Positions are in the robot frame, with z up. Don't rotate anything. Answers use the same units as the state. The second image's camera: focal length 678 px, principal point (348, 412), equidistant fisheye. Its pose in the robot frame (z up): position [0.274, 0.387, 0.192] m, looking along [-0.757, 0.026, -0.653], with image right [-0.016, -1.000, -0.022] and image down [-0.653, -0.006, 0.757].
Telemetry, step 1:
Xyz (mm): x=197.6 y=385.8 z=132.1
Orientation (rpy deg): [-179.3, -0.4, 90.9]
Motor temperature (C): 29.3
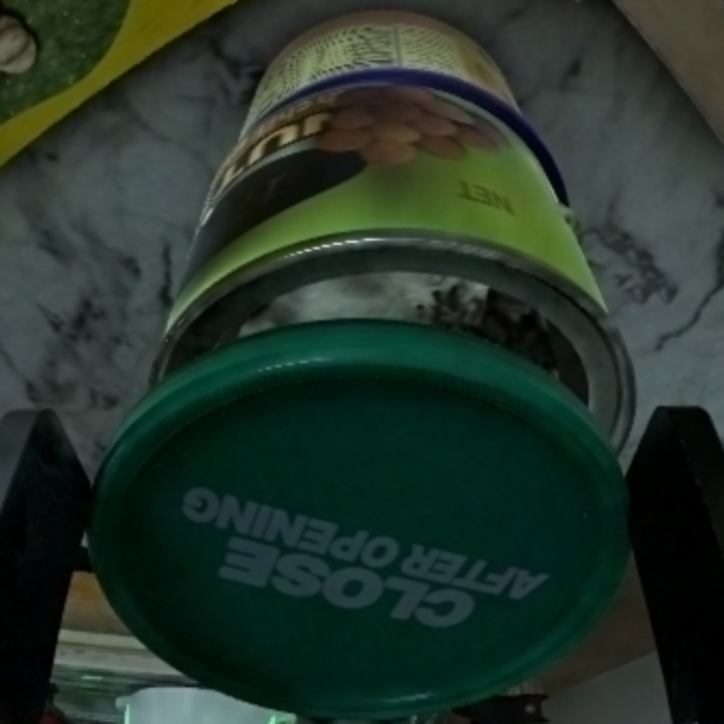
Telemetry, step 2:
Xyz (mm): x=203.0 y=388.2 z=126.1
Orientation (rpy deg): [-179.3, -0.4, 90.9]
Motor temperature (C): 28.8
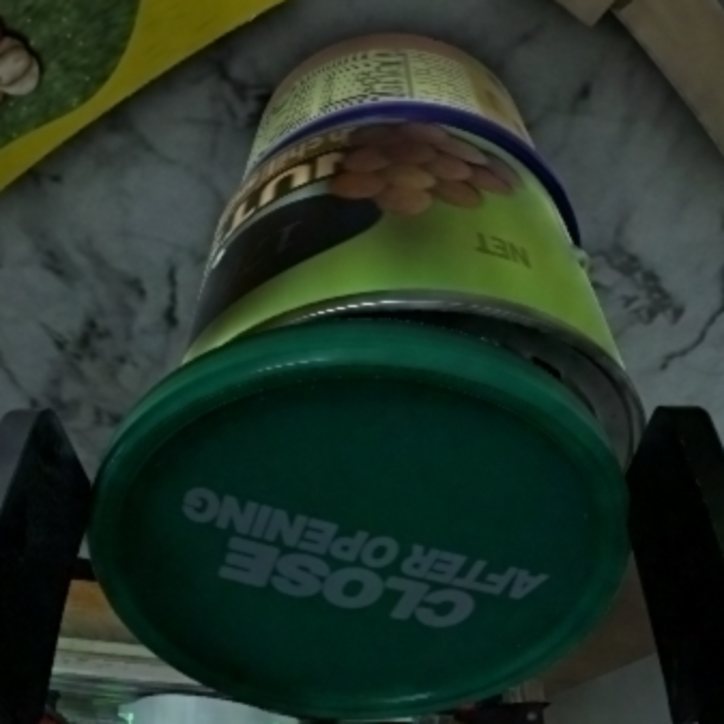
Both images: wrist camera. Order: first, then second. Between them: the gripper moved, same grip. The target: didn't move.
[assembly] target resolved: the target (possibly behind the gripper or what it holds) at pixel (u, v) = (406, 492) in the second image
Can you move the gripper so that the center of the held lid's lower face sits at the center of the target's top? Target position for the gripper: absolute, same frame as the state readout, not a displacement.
x=203.4 y=380.4 z=113.8

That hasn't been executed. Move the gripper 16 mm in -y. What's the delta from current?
x=0.0 y=-16.0 z=0.0
